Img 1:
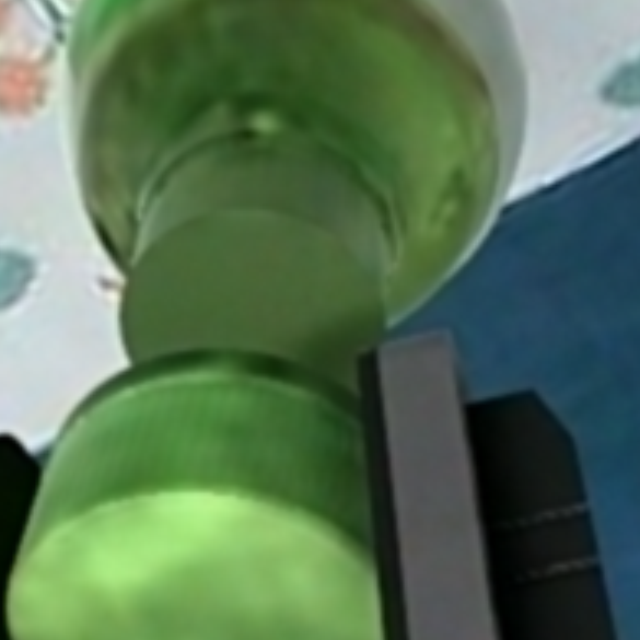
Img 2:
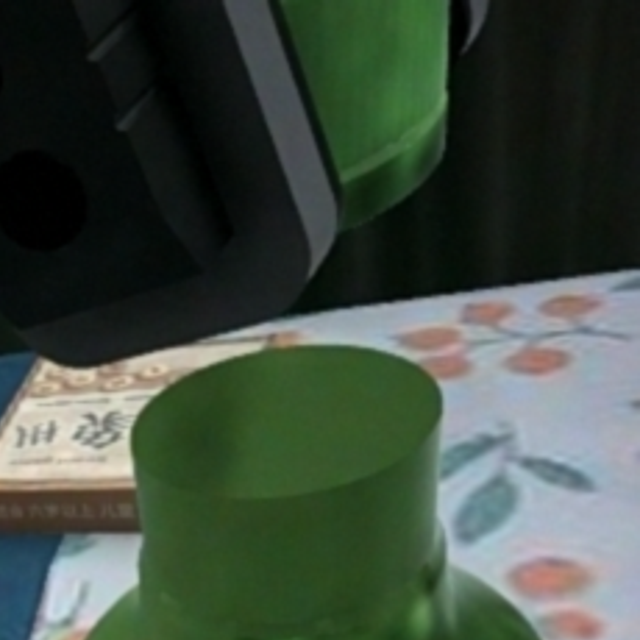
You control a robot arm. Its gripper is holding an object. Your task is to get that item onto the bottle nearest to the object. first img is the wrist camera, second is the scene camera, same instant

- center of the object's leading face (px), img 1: [230, 504]
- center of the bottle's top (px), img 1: [250, 330]
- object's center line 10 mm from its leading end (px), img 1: [216, 588]
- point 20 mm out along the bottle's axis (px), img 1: [227, 465]
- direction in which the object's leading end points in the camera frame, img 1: [0.11, -0.60, 0.80]
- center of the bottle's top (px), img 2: [277, 414]
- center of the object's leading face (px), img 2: [222, 185]
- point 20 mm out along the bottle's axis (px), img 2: [263, 193]
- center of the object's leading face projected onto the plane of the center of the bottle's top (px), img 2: [240, 408]
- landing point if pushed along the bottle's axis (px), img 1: [253, 362]
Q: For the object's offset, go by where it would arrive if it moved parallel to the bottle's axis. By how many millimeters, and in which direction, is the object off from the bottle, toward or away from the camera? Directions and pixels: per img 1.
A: 3.5 mm away from the camera
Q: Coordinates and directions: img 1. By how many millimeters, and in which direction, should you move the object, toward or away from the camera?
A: 3.5 mm toward the camera
